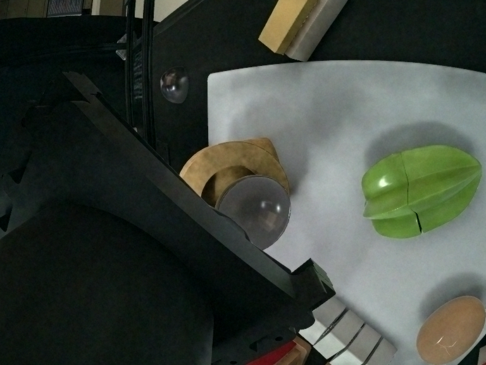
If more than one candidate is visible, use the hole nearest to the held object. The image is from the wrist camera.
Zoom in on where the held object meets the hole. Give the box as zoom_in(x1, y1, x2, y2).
zoom_in(140, 100, 300, 260)
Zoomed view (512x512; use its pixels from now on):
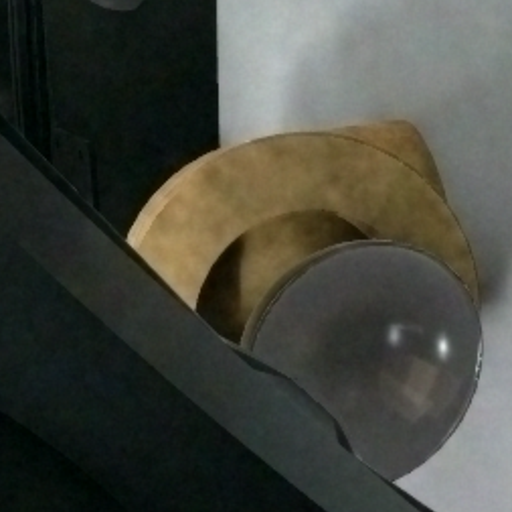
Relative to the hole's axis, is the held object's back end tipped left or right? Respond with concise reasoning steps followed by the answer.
Leading end at (321, 334)
20 mm back along its center line: (358, 363)
If it were straight, that would be at (350, 355)
The difference has a component of 8.4 px right
At about 4.75 px/mm, that's 8.4 / 4.75 = 1.8 mm
Its back end leans asin(1.8 / 20) = 5° that way, so its leading end points left
Answer: right
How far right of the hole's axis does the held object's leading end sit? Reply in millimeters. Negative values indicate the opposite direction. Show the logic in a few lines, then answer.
Leading end at (321, 334), hole at (311, 326)
Gap along the axis ≈ 0.6 mm
Pushed straight in, it lands at (321, 334)
Its miss has a component of 9.3 px right
Scale that way ≈ 4.3 px/mm
Offset = 9.3 / 4.3 = 2.2 mm
Answer: 2.2
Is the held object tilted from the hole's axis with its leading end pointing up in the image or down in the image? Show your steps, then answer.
Leading end at (321, 334)
20 mm back along its center line: (358, 363)
If it were straight, that would be at (350, 355)
The difference has a component of 8.7 px down in the image
At about 4.87 px/mm, that's 8.7 / 4.87 = 1.8 mm
Its back end leans asin(1.8 / 20) = 5° that way, so its leading end points up in the image
Answer: up
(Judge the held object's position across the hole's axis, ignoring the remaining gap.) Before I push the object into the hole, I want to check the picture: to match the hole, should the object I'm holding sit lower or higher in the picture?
higher
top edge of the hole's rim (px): (311, 206)
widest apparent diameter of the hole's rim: 233 px
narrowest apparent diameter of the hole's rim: 220 px
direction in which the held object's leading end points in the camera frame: [-0.38, -0.20, 0.90]
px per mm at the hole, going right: 4.3
